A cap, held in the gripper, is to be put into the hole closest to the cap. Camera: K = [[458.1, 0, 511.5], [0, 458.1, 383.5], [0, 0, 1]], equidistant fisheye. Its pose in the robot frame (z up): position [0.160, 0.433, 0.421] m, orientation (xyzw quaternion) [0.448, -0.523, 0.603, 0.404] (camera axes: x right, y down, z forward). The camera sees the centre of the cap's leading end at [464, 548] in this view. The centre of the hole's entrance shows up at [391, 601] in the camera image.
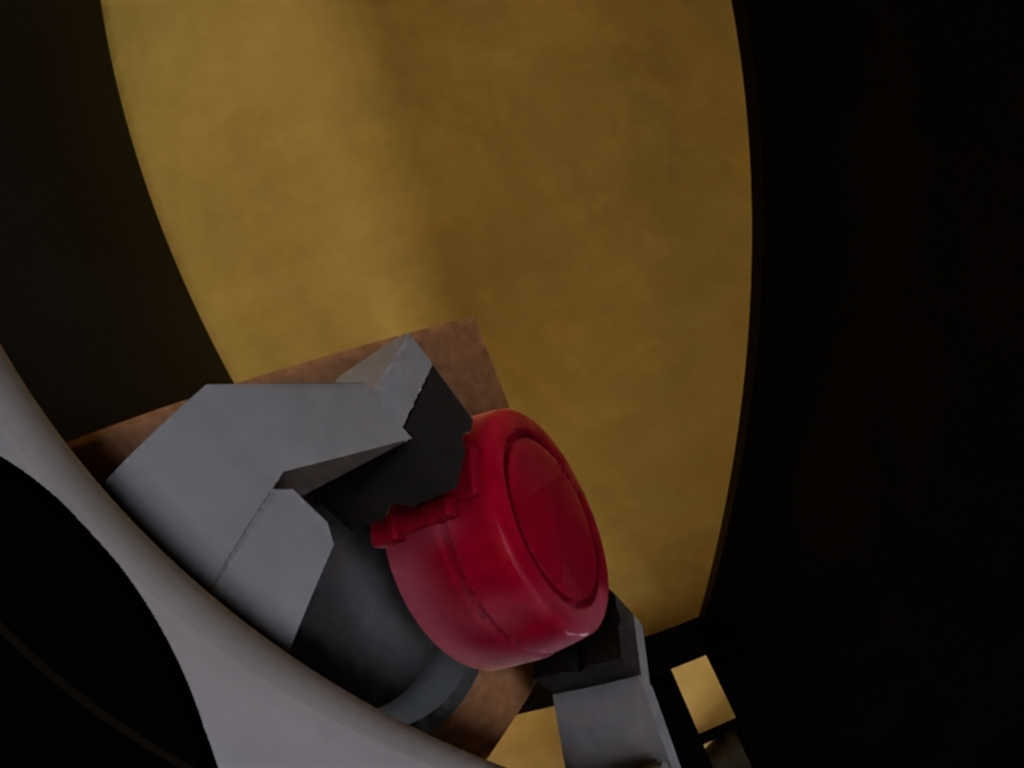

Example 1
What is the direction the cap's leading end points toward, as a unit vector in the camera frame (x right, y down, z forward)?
[-0.84, 0.45, 0.32]
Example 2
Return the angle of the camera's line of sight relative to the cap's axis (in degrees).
58°
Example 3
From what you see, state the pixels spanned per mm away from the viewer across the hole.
4.5
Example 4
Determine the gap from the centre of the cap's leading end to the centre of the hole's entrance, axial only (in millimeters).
7.7 mm
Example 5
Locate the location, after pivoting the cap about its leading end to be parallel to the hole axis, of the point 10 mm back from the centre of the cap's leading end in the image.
[511, 544]
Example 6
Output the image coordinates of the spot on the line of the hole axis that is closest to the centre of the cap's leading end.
[422, 604]
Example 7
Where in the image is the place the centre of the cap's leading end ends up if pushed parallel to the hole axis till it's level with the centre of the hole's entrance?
[434, 550]
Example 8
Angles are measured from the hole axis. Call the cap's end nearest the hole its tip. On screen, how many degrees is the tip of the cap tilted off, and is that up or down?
14°, down
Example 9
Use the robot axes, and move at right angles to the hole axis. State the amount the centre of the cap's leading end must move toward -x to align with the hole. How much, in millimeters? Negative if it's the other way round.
5.0
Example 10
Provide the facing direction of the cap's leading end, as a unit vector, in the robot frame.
[-0.16, -0.39, -0.91]
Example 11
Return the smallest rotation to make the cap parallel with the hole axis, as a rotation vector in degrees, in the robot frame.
[-11, -9, 6]
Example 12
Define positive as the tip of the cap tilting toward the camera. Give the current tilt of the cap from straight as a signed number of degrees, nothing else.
7
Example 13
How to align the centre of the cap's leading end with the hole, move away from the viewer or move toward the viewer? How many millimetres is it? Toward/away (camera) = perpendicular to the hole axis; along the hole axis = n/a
toward, 10.7 mm
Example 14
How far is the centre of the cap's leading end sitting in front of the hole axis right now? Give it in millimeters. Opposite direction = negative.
-10.7
